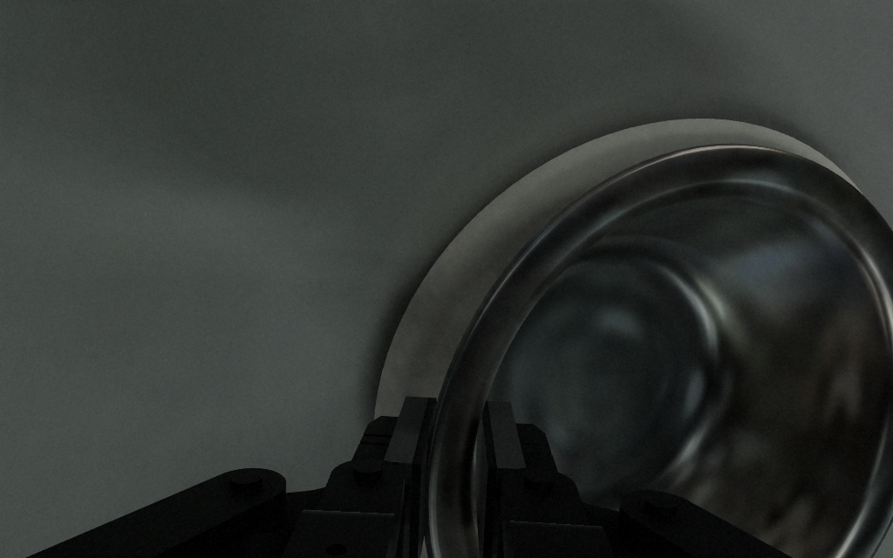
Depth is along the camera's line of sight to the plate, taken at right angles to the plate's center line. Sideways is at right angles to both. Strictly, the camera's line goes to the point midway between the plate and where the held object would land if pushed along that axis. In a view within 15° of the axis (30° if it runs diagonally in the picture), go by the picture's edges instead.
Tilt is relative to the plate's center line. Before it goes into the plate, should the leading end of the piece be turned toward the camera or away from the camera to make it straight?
toward
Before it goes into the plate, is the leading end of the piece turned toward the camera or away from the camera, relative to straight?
away
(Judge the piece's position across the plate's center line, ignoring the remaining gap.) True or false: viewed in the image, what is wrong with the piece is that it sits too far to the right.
False
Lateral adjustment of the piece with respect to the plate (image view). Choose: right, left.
Right
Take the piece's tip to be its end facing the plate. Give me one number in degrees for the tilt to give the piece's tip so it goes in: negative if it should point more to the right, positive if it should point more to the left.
-10°
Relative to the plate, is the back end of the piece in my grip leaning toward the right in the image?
Yes
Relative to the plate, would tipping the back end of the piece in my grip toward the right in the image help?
No
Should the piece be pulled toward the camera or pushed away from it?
pushed
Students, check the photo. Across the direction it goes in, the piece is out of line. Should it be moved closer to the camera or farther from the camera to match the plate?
Farther
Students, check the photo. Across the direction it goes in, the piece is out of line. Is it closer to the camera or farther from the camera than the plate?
Closer
